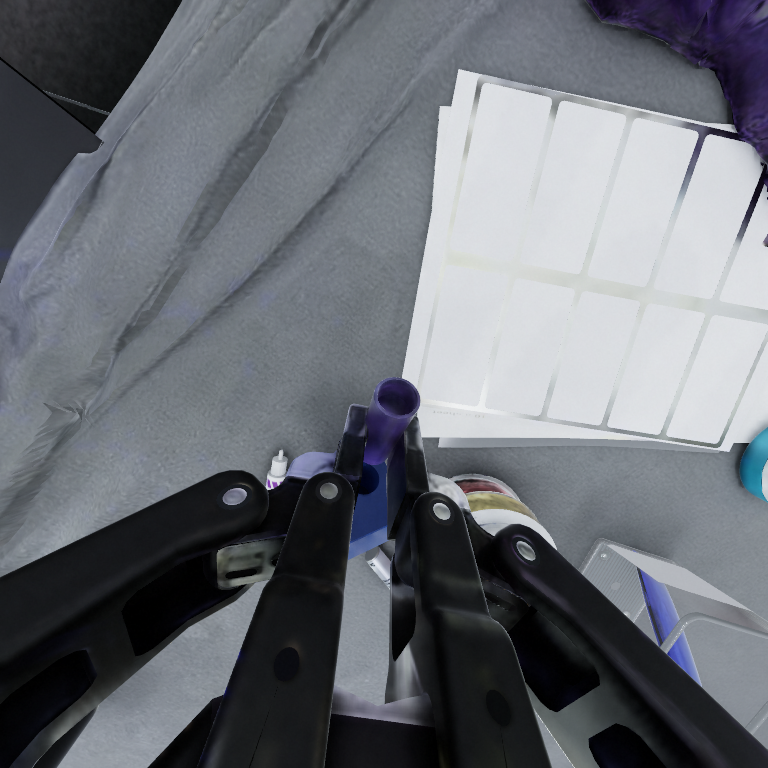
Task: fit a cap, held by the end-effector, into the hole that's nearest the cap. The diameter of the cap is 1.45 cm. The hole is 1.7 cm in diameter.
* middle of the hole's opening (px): (363, 478)
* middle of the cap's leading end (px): (373, 448)
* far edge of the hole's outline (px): (368, 464)
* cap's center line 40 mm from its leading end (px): (393, 404)
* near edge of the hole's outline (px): (358, 493)
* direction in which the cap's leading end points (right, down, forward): [-0.19, 0.53, 0.83]
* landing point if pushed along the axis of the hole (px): (361, 481)
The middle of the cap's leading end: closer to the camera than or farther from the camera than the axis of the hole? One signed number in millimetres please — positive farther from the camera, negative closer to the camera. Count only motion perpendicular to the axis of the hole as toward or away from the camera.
-2.1
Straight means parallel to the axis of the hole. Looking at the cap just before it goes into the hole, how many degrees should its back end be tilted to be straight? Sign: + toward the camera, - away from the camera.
-11°
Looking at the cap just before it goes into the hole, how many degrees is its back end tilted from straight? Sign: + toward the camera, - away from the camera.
+11°
